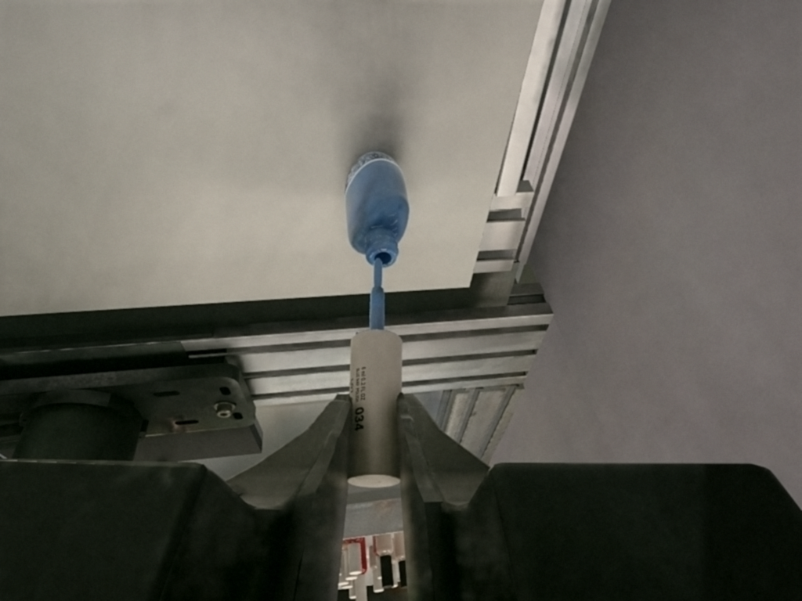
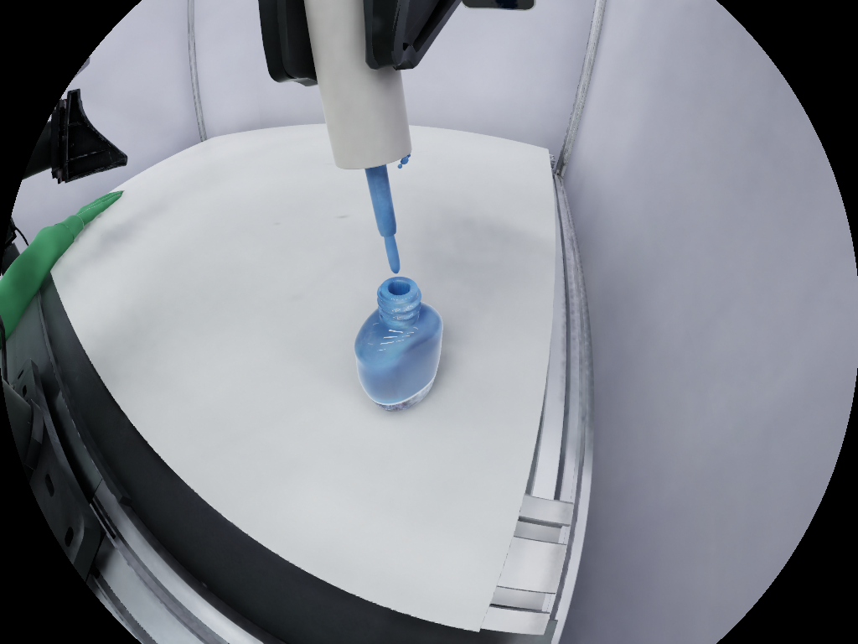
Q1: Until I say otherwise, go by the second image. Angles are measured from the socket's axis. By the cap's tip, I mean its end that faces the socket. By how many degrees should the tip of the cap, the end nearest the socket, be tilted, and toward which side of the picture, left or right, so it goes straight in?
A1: 8.3° to the left
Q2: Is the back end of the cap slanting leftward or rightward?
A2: It slants leftward.
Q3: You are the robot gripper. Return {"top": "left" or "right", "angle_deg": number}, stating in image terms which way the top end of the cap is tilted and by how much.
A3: {"top": "left", "angle_deg": 8.3}
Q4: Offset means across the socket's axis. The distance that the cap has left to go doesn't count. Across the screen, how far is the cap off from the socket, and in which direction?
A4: 1 mm to the left
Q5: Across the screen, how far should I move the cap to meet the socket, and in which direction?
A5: 1 mm to the right
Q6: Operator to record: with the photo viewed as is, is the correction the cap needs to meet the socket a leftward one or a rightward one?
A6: Rightward
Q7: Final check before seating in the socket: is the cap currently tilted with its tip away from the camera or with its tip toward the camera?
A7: It is tilted with its tip 4.5° away from the camera.
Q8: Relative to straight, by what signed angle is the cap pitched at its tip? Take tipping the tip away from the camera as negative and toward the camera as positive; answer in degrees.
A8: -4.5°
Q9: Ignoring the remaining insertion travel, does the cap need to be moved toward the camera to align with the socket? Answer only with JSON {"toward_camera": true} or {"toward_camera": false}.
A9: {"toward_camera": true}
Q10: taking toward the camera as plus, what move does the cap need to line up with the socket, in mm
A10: +3 mm
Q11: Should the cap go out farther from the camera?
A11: No
